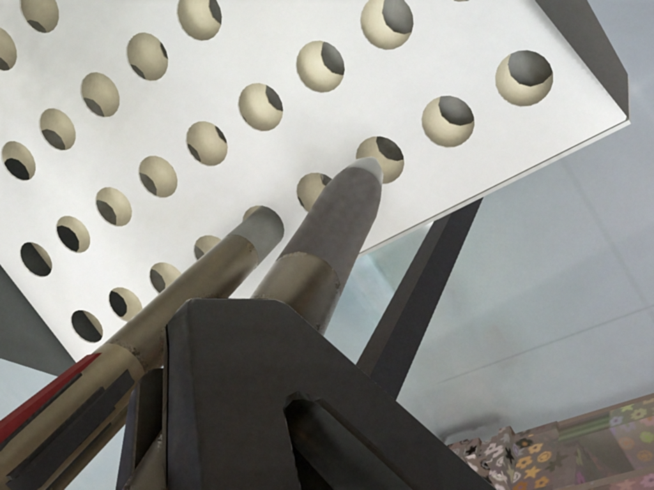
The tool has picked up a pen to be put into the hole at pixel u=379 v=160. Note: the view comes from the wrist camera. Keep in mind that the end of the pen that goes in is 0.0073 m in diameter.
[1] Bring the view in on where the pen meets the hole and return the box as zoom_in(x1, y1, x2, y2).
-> zoom_in(270, 40, 480, 250)
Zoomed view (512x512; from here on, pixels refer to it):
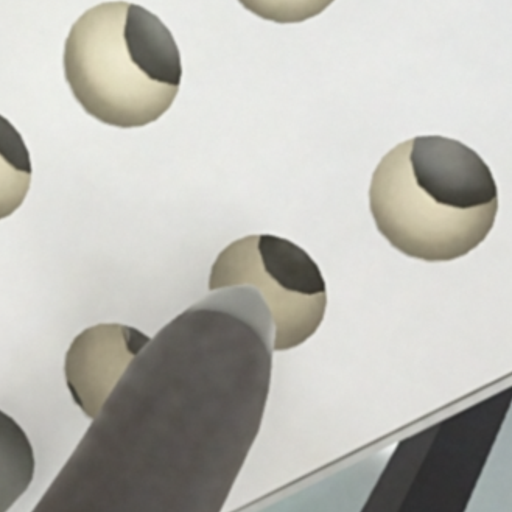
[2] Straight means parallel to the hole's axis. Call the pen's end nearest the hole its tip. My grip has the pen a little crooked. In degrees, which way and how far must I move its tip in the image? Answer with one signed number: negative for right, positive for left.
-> -5°
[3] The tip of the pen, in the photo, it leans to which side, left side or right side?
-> left
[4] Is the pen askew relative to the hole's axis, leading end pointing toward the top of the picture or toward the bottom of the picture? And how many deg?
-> 2 deg up
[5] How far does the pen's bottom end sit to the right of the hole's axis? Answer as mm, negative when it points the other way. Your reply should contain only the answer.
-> 4.6
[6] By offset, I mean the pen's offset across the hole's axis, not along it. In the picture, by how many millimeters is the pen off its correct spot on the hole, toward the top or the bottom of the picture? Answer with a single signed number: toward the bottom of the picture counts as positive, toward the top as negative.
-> -7.8 mm
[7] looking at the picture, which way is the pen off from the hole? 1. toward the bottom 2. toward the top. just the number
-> 2
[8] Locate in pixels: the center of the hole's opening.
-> [266, 293]
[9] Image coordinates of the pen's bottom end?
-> [249, 297]
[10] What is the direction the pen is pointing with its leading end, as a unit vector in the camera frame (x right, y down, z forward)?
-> [0.25, -0.45, 0.86]
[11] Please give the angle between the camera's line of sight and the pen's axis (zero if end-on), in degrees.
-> 24
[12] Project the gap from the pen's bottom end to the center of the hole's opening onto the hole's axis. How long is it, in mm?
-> 22.5 mm
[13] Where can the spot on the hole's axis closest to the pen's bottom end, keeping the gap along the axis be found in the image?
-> [194, 377]
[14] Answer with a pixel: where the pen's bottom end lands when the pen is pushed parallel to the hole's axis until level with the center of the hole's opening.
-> [317, 220]
